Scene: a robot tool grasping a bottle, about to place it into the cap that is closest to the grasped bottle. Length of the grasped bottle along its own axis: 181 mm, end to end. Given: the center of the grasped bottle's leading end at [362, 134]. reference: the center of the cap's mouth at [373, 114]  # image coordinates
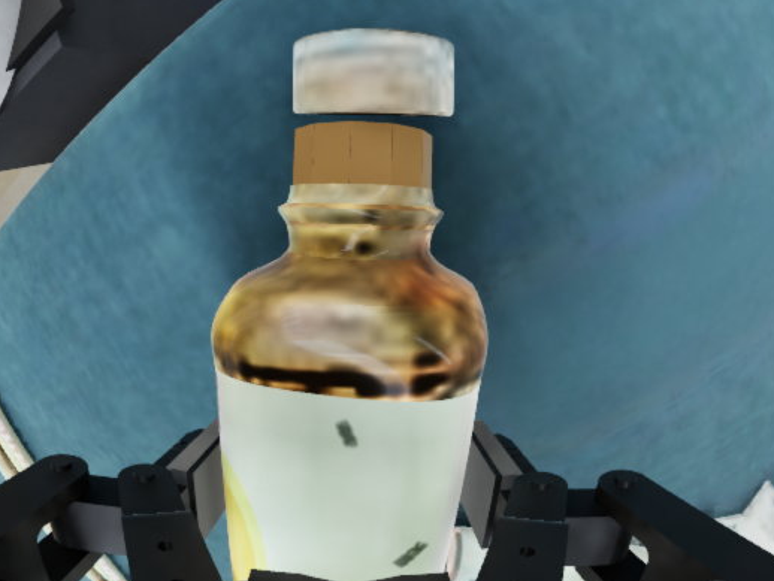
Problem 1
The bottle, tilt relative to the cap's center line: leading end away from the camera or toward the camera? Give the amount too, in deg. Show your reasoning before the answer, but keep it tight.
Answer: If it were straight, the bottle would be seen about 92° from end-on
It's seen about 80° from end-on
Its rear end leans 92 - 80 = 12° toward the camera, so its leading end points away from the camera
Answer: away, 12°

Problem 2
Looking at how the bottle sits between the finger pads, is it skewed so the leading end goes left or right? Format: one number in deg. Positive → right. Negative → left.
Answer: 0

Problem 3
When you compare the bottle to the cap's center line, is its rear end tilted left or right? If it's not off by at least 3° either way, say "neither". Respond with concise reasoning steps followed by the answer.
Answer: Leading end at [362, 134]
50 mm back along its center line: [356, 330]
If it were straight, that would be at [358, 317]
The difference has a component of 1.2 px left
At about 3.74 px/mm, that's 1.2 / 3.74 = 0.3 mm
Its rear end leans asin(0.3 / 50) = 0° that way
Answer: neither

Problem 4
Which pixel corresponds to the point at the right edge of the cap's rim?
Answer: [444, 116]

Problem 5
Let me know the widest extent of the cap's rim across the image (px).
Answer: 142 px

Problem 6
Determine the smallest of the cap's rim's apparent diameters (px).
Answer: 2 px

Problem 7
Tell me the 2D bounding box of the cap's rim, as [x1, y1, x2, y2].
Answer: [301, 112, 443, 116]

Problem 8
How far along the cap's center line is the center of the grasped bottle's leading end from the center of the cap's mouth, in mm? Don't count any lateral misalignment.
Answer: 5.2 mm

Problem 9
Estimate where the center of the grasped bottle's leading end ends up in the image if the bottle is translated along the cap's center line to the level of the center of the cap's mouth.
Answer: [363, 114]
